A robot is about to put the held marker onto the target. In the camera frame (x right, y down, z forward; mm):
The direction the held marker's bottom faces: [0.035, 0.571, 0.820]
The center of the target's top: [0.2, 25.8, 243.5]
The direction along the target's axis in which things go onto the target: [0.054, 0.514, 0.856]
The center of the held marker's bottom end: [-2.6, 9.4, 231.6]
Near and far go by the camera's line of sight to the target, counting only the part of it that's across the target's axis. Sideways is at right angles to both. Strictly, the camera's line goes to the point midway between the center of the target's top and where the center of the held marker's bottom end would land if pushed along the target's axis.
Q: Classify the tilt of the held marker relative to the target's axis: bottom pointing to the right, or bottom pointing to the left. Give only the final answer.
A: left
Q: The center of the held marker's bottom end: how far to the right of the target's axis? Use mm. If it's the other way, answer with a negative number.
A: -0.9
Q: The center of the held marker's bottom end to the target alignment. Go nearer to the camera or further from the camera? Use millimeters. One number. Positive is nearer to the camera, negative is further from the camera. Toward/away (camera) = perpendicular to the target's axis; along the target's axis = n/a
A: +8.1
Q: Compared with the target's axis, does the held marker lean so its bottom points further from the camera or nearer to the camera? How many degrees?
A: 4° nearer
